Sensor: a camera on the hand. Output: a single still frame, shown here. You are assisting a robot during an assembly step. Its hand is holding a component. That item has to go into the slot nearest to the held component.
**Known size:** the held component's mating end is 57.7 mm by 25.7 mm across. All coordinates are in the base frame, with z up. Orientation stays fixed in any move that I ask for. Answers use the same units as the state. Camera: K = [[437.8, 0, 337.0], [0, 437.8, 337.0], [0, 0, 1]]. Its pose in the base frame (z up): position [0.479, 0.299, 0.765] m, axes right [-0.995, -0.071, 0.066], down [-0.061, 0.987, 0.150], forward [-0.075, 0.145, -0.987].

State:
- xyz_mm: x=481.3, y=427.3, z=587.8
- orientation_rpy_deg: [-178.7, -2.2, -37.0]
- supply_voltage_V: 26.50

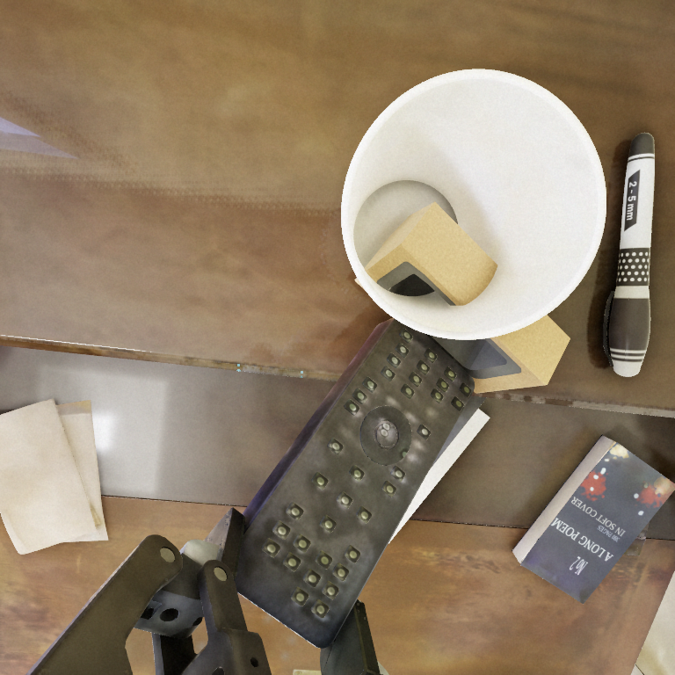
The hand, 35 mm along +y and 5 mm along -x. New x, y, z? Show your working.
Now at x=481.3, y=427.3, z=587.8
Move by x=-5.0, y=35.0, z=0.0
x: 481.3 - 5.0 = 476.3
y: 427.3 + 35.0 = 462.3
z: 587.8 + 0.0 = 587.8
Answer: x=476.3, y=462.3, z=587.8
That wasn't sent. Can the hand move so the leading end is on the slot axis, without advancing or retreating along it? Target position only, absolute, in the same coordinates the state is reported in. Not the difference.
x=481.7, y=413.4, z=609.0
